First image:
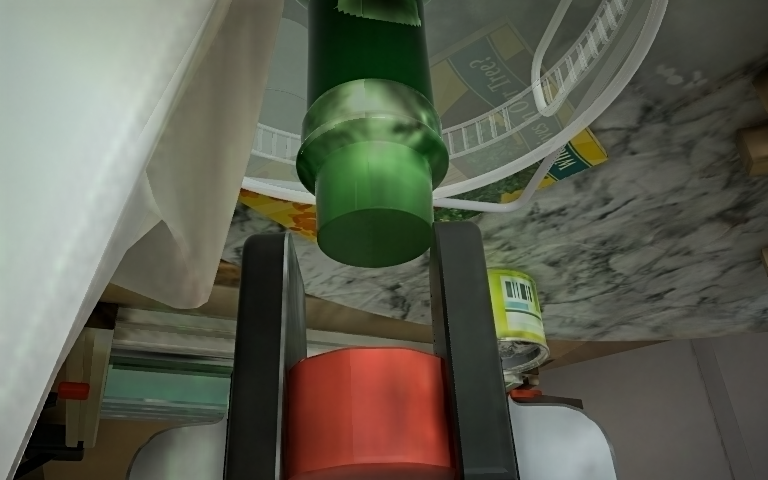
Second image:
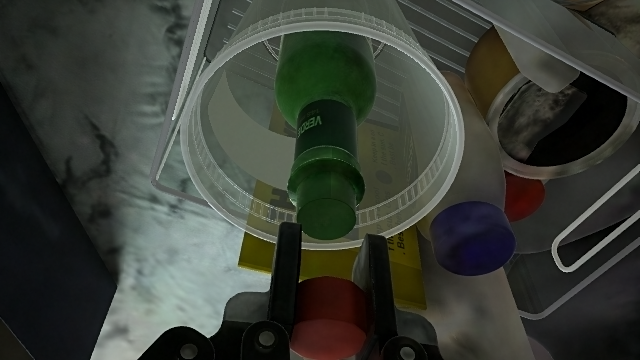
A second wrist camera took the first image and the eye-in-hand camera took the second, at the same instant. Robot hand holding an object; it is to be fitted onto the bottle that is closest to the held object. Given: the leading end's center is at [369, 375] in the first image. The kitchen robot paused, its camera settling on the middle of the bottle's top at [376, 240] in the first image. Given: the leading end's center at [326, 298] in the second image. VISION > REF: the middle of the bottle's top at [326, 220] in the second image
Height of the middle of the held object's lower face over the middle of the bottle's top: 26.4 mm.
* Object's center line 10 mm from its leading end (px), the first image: [371, 448]
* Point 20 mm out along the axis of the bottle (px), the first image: [381, 350]
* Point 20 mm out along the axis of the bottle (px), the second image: [325, 267]
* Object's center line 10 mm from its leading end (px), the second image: [326, 327]
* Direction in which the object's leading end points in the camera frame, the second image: [0.01, -0.66, 0.75]
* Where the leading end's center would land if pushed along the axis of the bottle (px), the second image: [327, 235]
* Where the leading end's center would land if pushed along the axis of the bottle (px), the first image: [363, 218]
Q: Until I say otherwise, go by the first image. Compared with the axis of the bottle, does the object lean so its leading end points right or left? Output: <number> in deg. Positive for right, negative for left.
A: 0.3
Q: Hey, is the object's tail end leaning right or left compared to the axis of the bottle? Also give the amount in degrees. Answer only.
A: 0.3° left
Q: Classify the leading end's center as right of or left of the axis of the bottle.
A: Left
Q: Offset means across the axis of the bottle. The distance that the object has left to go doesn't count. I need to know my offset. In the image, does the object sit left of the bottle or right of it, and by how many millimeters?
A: Left of it, 2.0 mm
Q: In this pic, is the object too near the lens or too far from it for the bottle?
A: Too near
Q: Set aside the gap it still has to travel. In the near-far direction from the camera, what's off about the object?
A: It's too near the camera.
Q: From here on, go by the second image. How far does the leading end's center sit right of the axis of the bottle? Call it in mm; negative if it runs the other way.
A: 0.4
